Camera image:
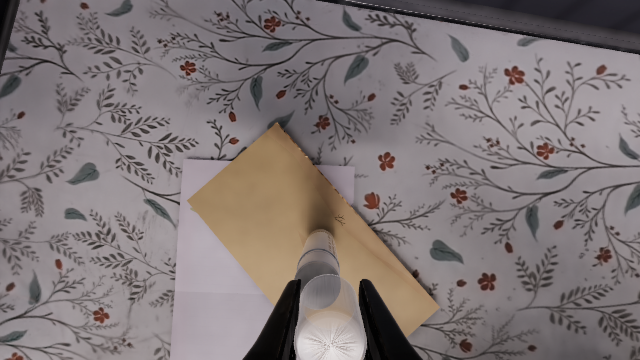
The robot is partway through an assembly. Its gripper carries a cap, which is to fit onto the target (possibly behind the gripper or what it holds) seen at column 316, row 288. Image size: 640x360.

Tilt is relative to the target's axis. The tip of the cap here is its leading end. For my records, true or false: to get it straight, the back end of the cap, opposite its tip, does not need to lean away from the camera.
True

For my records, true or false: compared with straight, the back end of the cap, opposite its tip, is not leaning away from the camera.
False

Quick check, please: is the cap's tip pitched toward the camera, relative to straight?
Yes

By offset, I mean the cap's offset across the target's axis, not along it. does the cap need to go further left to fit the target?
yes

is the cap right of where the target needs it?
yes

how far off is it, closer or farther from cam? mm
farther, 3.8 mm

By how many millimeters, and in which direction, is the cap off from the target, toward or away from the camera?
3.8 mm away from the camera

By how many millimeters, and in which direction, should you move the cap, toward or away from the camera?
3.8 mm toward the camera
